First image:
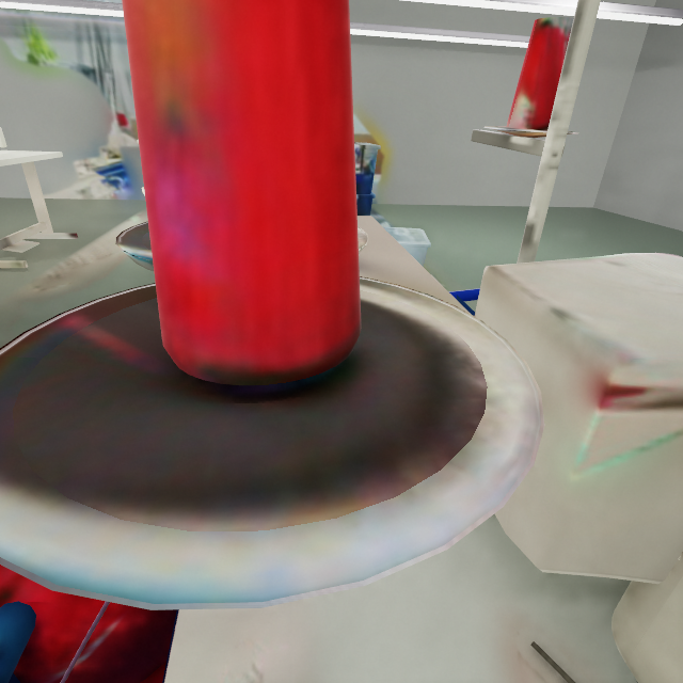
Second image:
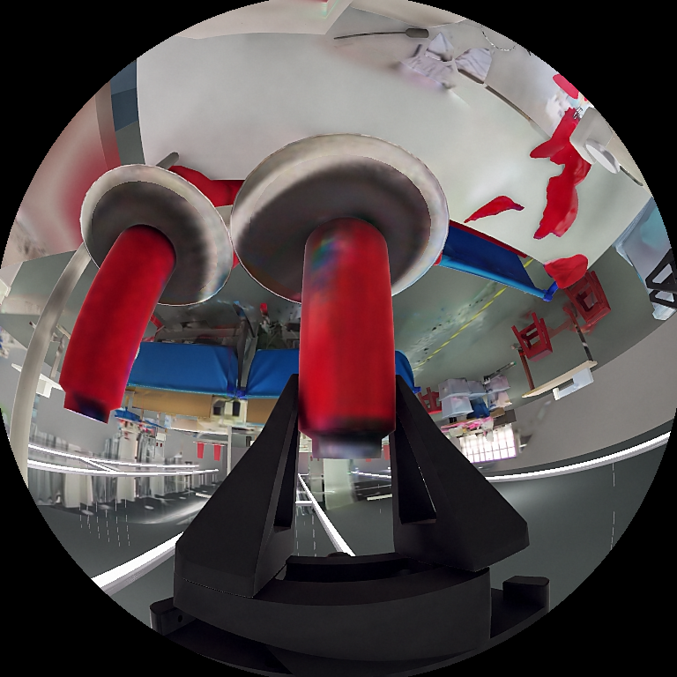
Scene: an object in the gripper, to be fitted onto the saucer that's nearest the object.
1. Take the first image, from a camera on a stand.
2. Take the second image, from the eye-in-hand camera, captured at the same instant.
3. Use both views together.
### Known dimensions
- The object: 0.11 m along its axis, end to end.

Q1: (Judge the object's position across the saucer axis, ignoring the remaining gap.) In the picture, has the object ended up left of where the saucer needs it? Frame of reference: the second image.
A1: No
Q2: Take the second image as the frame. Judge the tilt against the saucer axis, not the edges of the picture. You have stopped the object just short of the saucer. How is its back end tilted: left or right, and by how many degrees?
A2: Left, 4°
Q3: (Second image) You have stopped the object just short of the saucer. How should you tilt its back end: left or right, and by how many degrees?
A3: Right, 4°
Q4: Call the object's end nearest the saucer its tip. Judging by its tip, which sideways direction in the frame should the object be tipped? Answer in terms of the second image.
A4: Left
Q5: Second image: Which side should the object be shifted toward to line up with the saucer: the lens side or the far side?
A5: the lens side
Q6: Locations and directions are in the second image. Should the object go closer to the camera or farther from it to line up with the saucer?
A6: Closer
